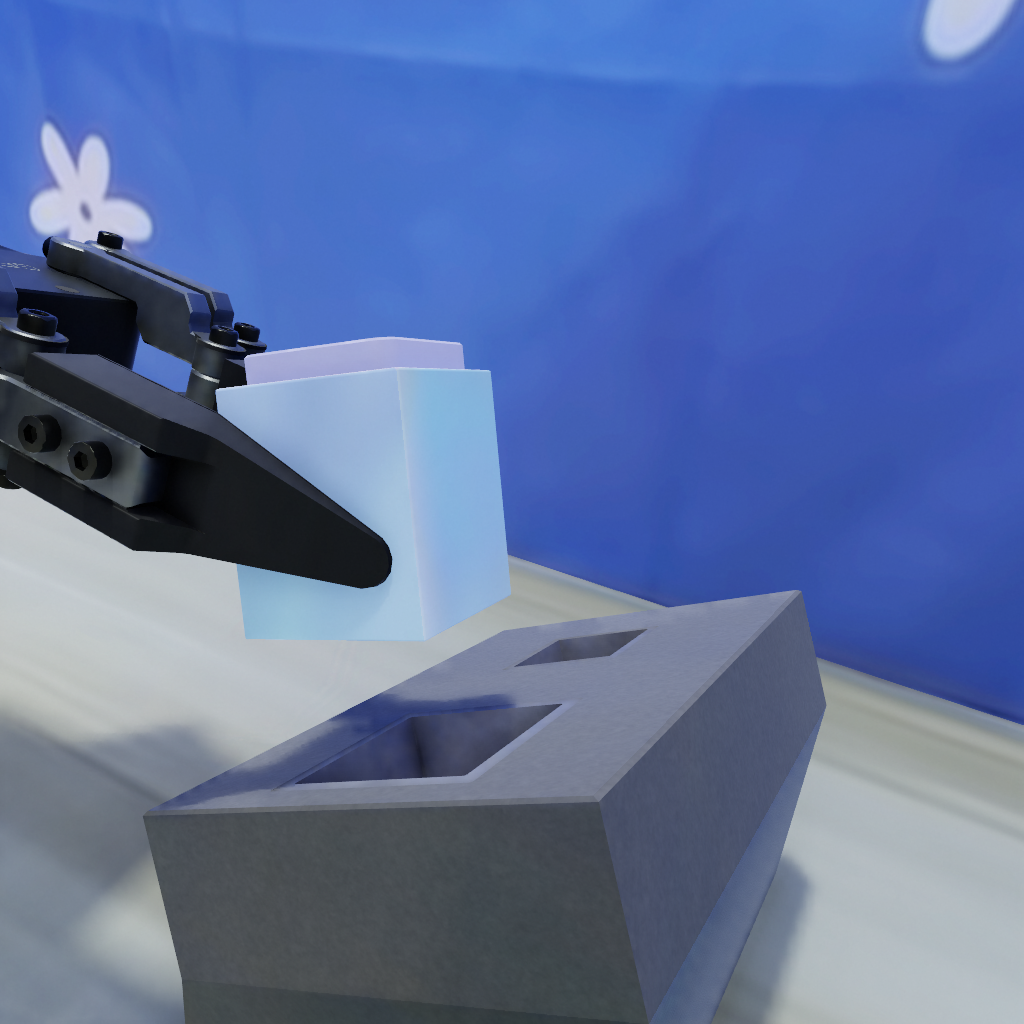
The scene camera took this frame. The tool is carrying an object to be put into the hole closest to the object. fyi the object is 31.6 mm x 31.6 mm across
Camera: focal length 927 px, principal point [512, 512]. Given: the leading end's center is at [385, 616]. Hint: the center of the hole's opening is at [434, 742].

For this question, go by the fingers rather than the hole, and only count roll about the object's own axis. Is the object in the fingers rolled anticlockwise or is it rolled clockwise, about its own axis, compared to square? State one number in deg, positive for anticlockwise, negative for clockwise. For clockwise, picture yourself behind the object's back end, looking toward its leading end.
-1
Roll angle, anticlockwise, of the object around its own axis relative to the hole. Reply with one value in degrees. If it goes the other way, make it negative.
5
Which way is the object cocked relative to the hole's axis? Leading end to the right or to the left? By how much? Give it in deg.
Left, 7°
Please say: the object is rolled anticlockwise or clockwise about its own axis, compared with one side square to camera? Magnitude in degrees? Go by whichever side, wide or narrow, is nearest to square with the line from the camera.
Clockwise, 32°
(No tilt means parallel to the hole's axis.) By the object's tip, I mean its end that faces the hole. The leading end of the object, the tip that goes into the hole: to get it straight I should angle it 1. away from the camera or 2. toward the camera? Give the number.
2
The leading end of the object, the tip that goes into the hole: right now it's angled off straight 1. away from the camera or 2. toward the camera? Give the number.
1
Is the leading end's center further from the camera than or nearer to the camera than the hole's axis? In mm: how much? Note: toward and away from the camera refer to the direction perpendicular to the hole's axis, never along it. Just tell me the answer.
Nearer, 2.3 mm
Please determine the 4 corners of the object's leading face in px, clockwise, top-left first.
[244, 639], [355, 596], [512, 595], [425, 642]
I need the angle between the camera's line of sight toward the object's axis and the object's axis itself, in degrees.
79°
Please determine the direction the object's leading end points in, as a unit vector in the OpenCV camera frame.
[0.09, 0.99, 0.10]
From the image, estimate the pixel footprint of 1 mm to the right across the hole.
6.1
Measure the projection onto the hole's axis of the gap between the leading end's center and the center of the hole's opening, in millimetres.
22.6 mm
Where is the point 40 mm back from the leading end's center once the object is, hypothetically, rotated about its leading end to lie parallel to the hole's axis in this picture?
[329, 375]
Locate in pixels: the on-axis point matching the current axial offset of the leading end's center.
[403, 610]
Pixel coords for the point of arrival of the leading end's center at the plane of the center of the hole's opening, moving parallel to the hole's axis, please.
[416, 750]
